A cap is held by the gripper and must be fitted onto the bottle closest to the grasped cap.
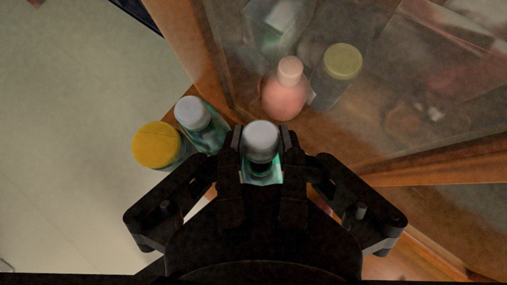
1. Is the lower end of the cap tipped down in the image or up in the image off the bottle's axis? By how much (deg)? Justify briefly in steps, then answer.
Lower end at (260, 147)
20 mm back along its center line: (261, 136)
If it were straight, that would be at (260, 142)
The difference has a component of 5.6 px up in the image
At about 1.22 px/mm, that's 5.6 / 1.22 = 4.6 mm
Its tail end leans asin(4.6 / 20) = 13° that way, so its lower end points down in the image
=> Down, 13 degrees
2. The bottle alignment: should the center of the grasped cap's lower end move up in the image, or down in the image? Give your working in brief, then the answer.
Lower end at (260, 147), bottle at (260, 162)
Gap along the axis ≈ 6.5 mm
Pushed straight on, it lands at (260, 148)
Its miss has a component of 13.2 px up in the image
Scale that way ≈ 1.09 px/mm
Offset = 13.2 / 1.09 = 12.1 mm
=> Down
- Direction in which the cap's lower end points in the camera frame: [0.02, 0.45, 0.90]
